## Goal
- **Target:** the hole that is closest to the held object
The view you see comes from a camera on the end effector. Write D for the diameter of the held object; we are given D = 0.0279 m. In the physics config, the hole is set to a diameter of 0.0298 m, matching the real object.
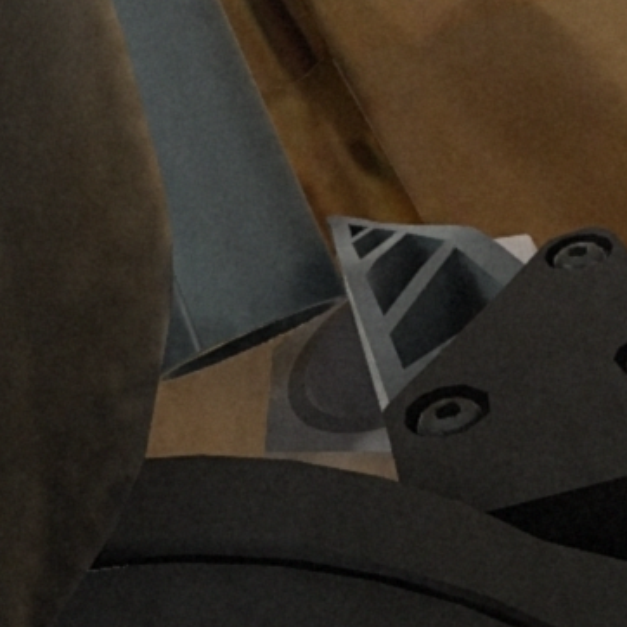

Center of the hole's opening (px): [402, 337]
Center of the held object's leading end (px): [251, 340]
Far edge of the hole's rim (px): [371, 294]
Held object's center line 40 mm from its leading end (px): [143, 71]
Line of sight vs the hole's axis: 60.3°
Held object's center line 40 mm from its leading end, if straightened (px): [98, 82]
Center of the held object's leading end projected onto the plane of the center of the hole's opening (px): [292, 410]
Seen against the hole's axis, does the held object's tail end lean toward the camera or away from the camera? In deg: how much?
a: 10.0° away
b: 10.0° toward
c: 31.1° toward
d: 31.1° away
d
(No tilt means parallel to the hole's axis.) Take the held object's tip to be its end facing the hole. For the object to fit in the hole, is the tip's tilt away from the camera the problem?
No
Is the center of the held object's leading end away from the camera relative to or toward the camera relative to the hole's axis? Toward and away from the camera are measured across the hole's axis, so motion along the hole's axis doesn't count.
Toward
